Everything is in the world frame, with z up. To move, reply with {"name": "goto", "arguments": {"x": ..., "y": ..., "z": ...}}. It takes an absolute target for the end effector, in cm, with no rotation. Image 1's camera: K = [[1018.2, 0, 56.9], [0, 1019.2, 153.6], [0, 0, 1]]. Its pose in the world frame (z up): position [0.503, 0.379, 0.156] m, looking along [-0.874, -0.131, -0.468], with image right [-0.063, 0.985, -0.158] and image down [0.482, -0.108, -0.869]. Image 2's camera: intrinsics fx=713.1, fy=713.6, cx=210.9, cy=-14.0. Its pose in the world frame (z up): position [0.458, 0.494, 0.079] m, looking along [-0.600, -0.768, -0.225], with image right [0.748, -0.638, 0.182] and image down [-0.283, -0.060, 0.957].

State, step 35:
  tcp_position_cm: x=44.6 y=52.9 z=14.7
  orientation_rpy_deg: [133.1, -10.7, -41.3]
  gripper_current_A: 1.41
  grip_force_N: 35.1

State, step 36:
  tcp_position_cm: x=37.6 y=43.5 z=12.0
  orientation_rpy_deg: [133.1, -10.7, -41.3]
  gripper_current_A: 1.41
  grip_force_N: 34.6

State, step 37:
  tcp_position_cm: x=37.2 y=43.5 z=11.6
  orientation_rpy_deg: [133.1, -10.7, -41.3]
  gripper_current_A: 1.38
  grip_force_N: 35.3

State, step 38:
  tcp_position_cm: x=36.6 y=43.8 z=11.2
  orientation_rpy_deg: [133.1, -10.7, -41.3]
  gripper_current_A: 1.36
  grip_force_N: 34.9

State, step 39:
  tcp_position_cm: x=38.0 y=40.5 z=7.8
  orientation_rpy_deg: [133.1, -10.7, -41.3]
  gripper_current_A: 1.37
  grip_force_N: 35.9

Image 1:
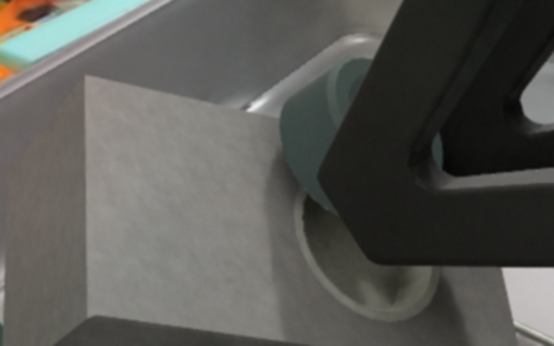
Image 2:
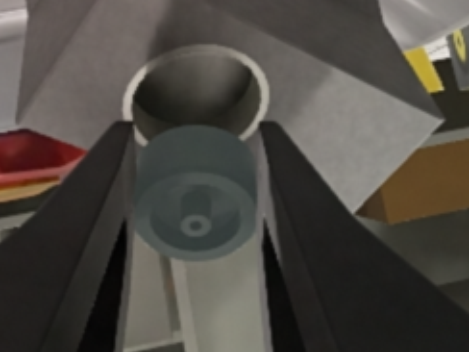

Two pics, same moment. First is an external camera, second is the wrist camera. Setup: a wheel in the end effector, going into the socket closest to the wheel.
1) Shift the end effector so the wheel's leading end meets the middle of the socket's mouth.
{"name": "goto", "arguments": {"x": 38.6, "y": 40.9, "z": 6.7}}
